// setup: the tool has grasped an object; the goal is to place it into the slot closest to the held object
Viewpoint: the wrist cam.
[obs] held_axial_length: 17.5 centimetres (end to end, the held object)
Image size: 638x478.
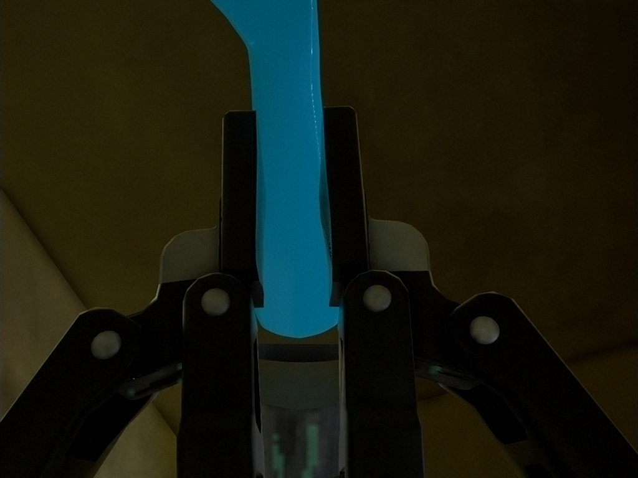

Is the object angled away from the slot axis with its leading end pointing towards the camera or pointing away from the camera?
away
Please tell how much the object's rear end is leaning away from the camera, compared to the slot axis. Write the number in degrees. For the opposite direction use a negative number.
-10
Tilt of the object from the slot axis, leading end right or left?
right
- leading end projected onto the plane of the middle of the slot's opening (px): (299, 354)
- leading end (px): (300, 332)
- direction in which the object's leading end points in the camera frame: [0.02, 0.74, 0.68]
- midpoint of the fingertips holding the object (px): (292, 131)
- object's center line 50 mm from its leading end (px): (292, 204)
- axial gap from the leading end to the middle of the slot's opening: 9 mm
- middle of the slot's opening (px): (300, 353)
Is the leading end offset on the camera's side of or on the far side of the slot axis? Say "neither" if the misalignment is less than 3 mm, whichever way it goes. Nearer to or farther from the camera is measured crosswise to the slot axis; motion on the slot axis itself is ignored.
neither
